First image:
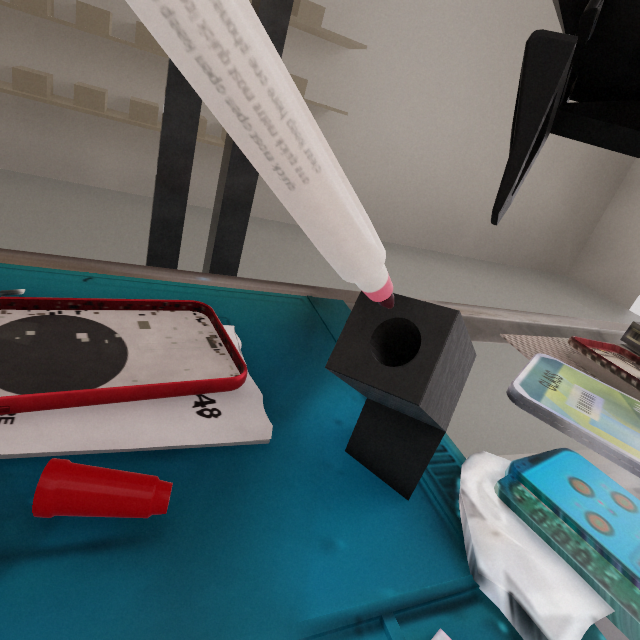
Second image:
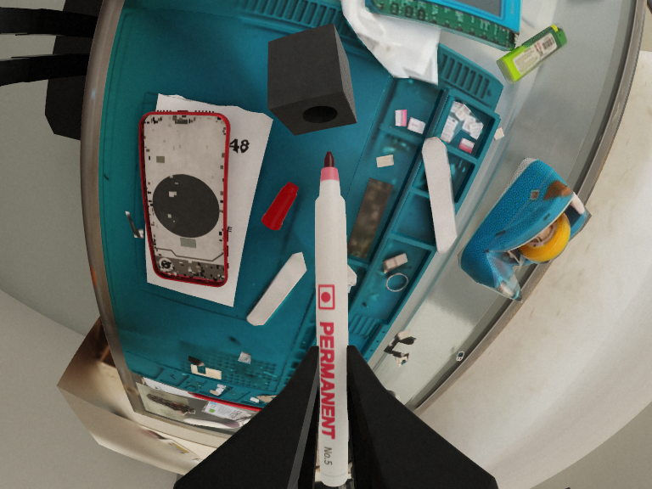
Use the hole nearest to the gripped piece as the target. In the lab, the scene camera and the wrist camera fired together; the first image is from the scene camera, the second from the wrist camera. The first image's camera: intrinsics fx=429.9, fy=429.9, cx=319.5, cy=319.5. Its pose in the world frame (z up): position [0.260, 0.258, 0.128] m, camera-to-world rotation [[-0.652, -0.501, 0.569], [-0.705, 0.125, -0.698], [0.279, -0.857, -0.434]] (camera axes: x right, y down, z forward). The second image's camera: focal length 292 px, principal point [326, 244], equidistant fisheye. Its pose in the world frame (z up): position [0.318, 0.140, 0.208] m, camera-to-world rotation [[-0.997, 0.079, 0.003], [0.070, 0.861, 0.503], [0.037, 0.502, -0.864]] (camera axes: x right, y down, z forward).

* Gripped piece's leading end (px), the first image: [390, 306]
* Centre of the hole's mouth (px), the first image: [394, 341]
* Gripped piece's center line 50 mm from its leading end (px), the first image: [300, 169]
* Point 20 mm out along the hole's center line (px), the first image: [374, 315]
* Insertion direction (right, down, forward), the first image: [0.42, 0.39, 0.82]
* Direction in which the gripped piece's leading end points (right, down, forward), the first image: [0.44, 0.44, 0.78]
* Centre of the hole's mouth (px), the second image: [320, 114]
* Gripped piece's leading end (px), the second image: [329, 151]
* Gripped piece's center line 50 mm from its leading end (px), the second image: [331, 273]
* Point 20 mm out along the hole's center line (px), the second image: [323, 154]
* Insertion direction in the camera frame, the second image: [-0.08, -0.99, 0.08]
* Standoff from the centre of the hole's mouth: 20 mm
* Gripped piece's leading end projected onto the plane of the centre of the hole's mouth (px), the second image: [325, 109]
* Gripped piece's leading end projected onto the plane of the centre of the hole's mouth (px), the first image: [410, 334]
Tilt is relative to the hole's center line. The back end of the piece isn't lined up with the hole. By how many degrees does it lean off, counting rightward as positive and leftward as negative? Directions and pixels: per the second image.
-3.5°
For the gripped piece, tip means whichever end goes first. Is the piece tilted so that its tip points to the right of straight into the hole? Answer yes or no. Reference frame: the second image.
yes
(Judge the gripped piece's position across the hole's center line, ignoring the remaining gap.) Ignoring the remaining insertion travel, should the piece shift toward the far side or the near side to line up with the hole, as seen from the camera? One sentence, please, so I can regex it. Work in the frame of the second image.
It should shift toward the far side.
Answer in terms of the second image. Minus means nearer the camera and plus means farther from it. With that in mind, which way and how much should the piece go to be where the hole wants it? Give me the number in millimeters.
+4 mm
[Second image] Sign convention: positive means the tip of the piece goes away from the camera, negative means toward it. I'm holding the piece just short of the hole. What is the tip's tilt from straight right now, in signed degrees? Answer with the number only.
2.1
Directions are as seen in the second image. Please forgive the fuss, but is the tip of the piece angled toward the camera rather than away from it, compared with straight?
No
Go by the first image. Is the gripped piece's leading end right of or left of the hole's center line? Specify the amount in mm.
Right, 5 mm
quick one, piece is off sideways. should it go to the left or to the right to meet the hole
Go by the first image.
to the left
